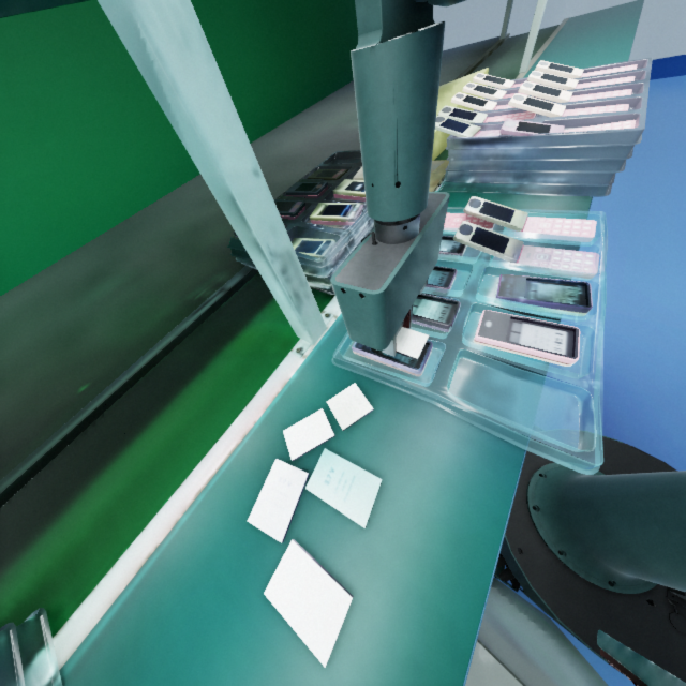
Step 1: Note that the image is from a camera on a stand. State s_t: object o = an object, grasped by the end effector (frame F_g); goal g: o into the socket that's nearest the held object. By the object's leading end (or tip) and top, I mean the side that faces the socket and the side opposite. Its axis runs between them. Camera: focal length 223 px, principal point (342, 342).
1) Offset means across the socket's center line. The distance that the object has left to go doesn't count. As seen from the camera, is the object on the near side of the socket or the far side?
far

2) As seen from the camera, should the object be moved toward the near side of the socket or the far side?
near

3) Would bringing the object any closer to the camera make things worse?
No
